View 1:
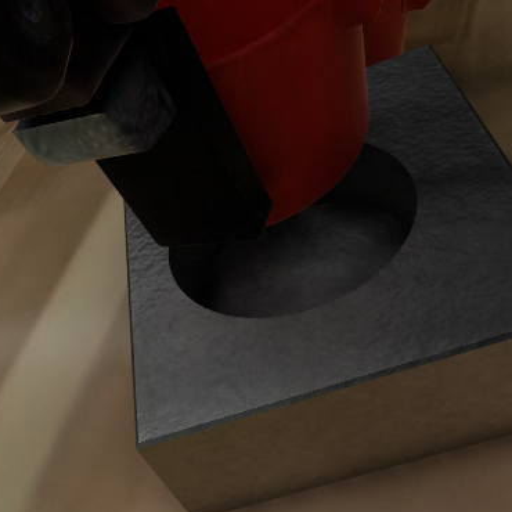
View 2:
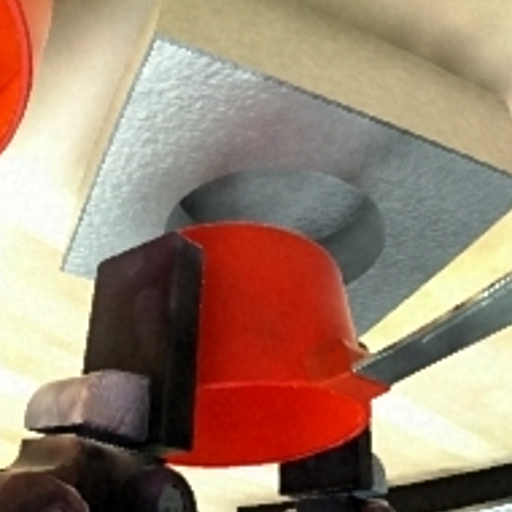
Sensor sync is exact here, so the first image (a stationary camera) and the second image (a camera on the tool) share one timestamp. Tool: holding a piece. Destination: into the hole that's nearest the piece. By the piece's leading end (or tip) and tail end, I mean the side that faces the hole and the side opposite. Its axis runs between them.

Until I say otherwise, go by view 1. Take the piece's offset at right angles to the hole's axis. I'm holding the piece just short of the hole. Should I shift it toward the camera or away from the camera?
I should shift it toward the camera.
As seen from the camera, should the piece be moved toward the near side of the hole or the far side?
near
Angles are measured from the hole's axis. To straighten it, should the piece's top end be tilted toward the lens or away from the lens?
Away from the lens, 5 degrees.
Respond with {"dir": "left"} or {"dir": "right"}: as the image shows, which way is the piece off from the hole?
{"dir": "left"}
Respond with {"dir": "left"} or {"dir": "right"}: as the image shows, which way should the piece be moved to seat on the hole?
{"dir": "right"}
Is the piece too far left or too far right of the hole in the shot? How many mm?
Left, 3.4 mm
